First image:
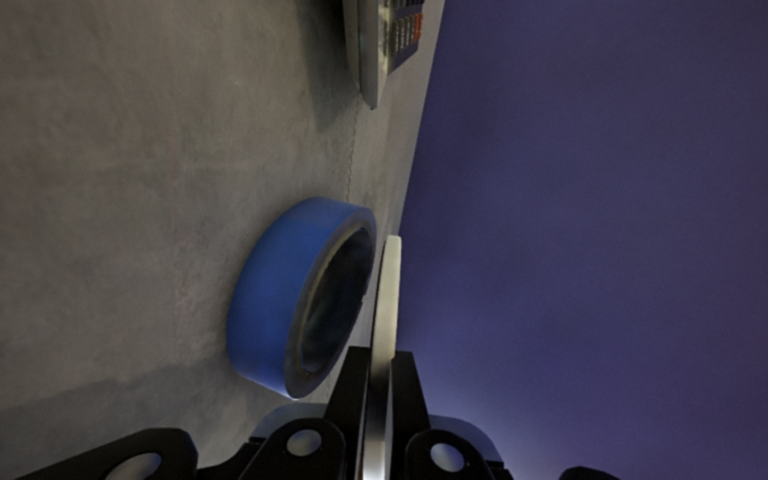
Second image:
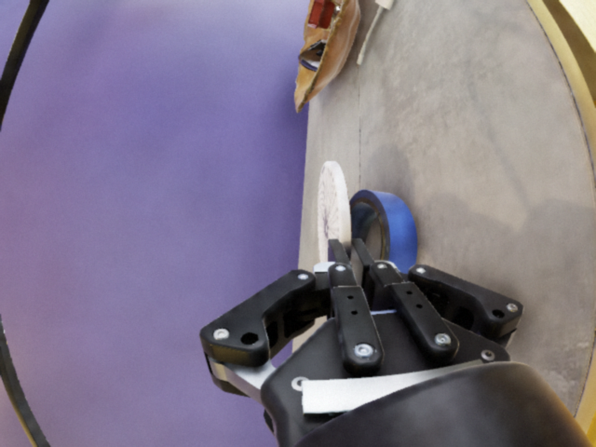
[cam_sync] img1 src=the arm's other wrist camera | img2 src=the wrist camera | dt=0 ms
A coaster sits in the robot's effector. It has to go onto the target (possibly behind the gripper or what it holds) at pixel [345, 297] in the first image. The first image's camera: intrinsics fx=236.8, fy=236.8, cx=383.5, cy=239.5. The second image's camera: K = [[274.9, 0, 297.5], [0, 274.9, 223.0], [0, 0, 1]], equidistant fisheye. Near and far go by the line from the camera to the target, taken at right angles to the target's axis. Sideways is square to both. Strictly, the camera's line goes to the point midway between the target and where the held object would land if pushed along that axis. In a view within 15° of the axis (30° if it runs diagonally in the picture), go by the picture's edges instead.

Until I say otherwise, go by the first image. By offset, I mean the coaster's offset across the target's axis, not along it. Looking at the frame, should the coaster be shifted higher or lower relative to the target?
Higher

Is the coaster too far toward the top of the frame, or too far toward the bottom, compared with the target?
Too far toward the bottom

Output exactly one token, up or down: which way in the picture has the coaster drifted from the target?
down

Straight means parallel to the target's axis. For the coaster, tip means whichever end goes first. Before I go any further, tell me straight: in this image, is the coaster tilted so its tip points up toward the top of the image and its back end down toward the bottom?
No

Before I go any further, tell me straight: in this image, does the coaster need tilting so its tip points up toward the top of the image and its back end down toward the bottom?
Yes

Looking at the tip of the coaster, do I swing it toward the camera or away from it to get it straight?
Away

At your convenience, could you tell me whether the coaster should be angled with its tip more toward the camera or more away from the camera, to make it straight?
Away

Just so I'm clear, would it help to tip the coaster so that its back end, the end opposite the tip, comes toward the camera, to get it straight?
Yes
